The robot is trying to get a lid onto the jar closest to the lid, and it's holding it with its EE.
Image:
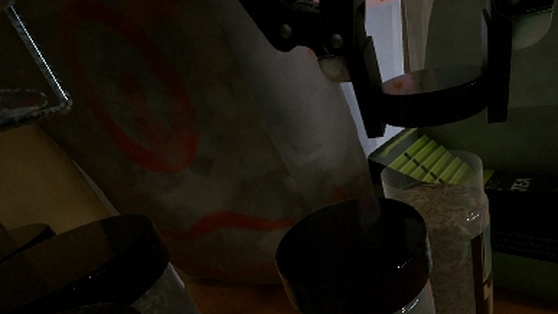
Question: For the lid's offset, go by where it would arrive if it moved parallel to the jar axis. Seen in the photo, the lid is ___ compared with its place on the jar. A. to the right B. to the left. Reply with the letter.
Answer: A

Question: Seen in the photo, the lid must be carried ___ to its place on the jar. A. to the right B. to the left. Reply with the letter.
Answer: B

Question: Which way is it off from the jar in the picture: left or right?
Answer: Right

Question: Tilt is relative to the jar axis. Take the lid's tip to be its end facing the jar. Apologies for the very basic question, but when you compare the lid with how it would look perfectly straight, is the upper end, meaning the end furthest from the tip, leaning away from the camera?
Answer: No

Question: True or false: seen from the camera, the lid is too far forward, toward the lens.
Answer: False
